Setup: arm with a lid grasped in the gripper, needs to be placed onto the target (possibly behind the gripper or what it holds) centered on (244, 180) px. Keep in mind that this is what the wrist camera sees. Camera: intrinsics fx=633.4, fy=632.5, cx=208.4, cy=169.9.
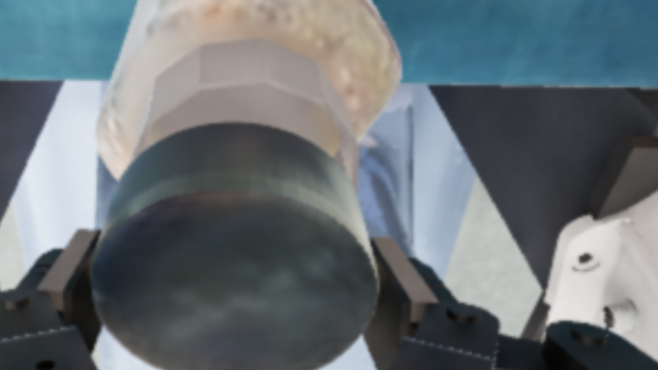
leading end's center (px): (234, 227)
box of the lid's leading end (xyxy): [109, 121, 360, 311]
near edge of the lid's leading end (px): (229, 120)
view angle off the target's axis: 36.1°
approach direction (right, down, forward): [0.02, -0.58, 0.82]
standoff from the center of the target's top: 4 mm
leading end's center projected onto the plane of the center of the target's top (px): (234, 218)
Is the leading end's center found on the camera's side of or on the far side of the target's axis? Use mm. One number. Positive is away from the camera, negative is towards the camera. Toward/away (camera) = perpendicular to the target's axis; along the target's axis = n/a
12
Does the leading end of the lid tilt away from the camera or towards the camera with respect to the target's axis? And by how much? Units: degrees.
0.6° towards
